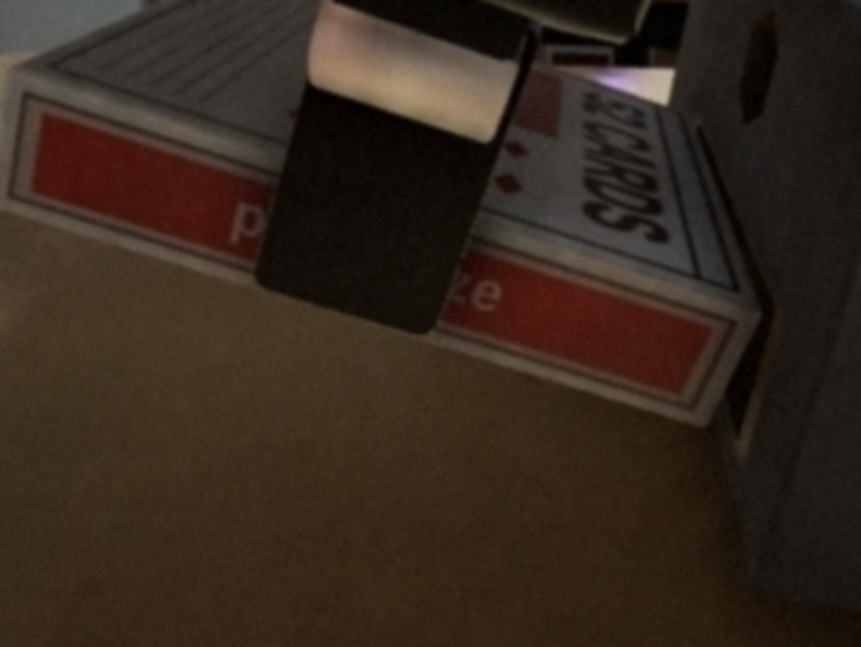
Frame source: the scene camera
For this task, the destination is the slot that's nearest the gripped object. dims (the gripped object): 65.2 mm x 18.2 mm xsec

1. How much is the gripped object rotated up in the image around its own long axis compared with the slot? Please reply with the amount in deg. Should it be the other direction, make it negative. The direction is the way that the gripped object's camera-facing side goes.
-3

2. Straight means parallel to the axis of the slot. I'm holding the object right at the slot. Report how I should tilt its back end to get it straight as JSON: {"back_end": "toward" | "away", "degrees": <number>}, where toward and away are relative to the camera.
{"back_end": "away", "degrees": 5}

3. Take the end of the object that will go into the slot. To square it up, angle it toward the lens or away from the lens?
Toward the lens

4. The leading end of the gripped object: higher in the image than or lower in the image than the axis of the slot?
higher

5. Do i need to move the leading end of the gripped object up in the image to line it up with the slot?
no

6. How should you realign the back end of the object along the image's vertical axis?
Tilt it down

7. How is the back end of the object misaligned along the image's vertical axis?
Tilted up

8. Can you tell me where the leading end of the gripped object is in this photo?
[697, 235]

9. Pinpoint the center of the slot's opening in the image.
[713, 244]

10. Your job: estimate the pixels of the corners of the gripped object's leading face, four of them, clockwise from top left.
[691, 112], [765, 313], [706, 431], [658, 190]

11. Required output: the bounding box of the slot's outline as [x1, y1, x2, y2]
[677, 121, 775, 445]

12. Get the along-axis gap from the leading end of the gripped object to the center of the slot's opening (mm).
2.3

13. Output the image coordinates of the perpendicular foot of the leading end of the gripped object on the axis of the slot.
[699, 241]

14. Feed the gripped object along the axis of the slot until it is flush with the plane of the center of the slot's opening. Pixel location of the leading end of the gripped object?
[711, 238]

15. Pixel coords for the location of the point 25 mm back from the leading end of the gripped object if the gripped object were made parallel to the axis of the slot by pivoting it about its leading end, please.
[544, 207]

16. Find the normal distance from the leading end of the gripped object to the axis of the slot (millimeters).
2.2
